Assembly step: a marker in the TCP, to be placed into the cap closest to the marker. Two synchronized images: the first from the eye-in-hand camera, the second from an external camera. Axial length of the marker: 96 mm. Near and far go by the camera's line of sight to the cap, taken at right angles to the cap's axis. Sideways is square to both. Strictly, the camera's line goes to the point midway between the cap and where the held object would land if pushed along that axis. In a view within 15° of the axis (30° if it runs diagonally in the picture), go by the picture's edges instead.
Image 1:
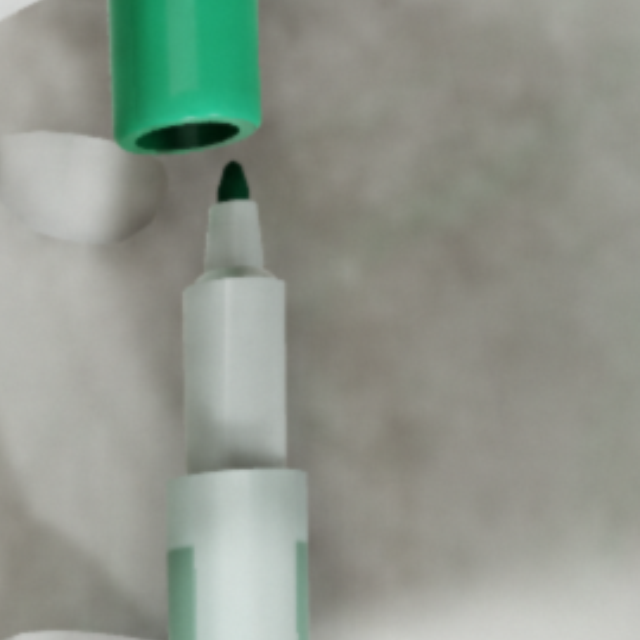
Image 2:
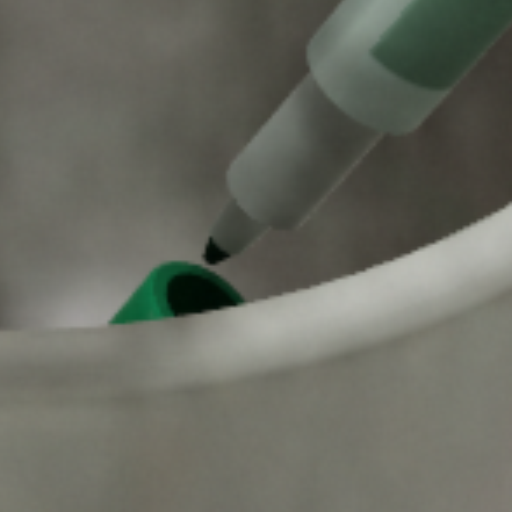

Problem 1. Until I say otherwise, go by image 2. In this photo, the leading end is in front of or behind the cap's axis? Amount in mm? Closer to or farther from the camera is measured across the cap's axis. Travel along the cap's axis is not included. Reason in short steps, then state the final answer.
Image 2: leading end at (207, 262), cap at (205, 309)
Image 1: leading end at (232, 160), cap at (187, 136)
Let g be the gap along the axis, d the offset away from image 2's camera, and s the offset to the right in image 2
s ≈ -2.3 mm
In image 2 it looks 2.9 mm out along the axis: 0.81 g + 0.59 d = 2.9
In image 1 it looks 3.1 mm across the axis (right is positive): 0.76 d - 0.65 s = 3.1
Solving: g = 2.0 mm, d = 2.1 mm
Final answer: 2.1 mm behind

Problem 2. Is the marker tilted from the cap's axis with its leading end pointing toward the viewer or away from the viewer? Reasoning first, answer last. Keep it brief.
Leading end at (207, 262)
20 mm back along its center line: (353, 95)
If it were straight, that would be at (354, 91)
The difference has a component of 3.8 px toward the viewer
At about 6.95 px/mm, that's 3.8 / 6.95 = 0.5 mm
Its rear end leans asin(0.5 / 20) = 1° that way, so its leading end points away from the viewer
Final answer: Away

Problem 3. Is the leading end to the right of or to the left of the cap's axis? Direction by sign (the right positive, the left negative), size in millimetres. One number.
-2.3
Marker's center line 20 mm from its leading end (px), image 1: (235, 456)
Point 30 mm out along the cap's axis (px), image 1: (202, 574)
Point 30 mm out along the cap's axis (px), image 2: (435, 48)
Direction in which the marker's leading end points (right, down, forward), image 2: [-0.45, 0.62, 0.64]
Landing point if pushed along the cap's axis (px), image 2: (193, 278)
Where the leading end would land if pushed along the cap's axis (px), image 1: (231, 129)
